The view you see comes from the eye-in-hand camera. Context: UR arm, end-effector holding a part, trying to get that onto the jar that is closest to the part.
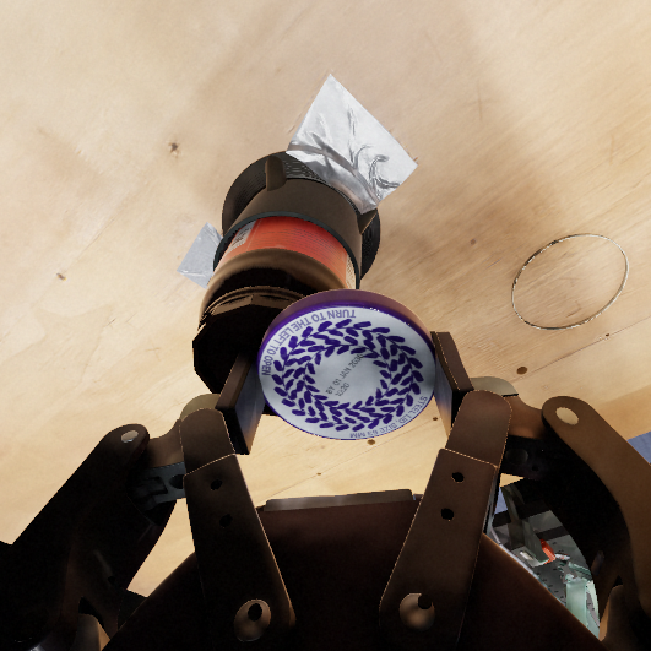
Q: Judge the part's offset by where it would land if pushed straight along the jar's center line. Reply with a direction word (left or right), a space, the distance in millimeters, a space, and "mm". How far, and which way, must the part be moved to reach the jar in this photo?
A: left 31 mm
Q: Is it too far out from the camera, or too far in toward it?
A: Too far in toward the camera, 12 mm.
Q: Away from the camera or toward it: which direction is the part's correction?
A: Away from the camera.
